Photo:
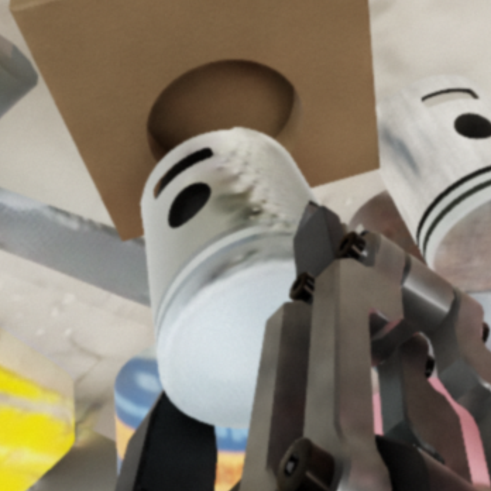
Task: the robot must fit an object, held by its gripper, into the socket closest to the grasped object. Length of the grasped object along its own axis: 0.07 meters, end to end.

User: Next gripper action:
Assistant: Swing the object's tail end 3 degrees to the left and 11 degrees away from the viewer, pivoting on its leading end. Move the object 0.0076 m to the right and 0.0120 m toward the viewer. Then guide it straight in.
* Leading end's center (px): (223, 200)
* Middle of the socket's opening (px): (227, 128)
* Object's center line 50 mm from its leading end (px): (256, 300)
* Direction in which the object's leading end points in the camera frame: [-0.21, -0.44, 0.87]
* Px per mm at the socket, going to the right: 2.8
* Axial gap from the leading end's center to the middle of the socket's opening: 0.0221 m
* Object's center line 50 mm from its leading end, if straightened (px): (254, 325)
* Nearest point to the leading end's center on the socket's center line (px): (239, 169)
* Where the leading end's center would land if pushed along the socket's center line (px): (213, 157)
